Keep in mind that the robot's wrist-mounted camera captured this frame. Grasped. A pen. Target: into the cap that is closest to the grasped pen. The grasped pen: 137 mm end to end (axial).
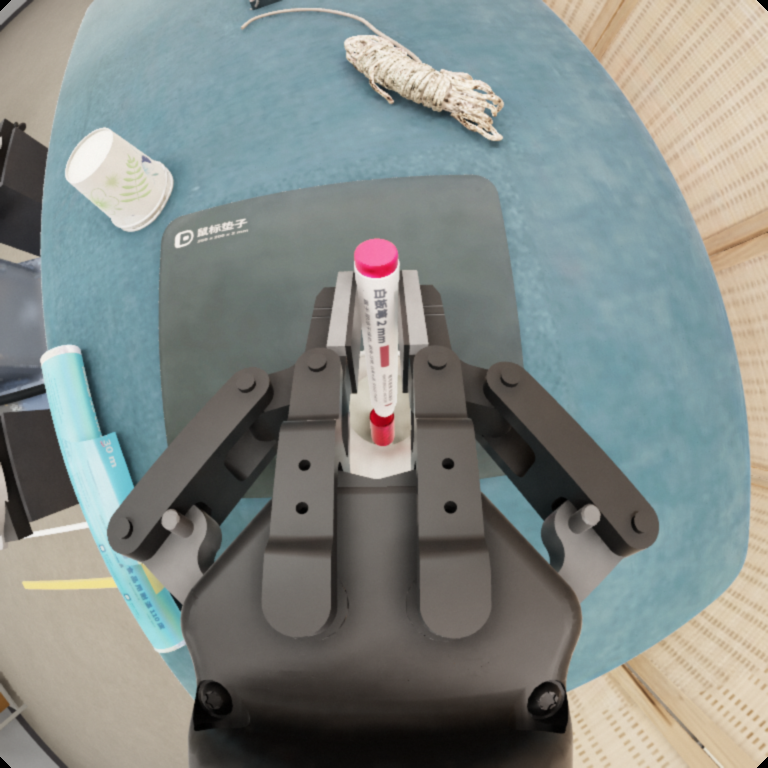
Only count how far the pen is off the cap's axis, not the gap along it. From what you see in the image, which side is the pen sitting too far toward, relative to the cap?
The right
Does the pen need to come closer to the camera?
No.
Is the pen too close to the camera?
Yes.
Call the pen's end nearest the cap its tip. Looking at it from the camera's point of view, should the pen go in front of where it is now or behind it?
behind
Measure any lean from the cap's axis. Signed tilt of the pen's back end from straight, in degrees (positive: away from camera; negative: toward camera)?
-7°
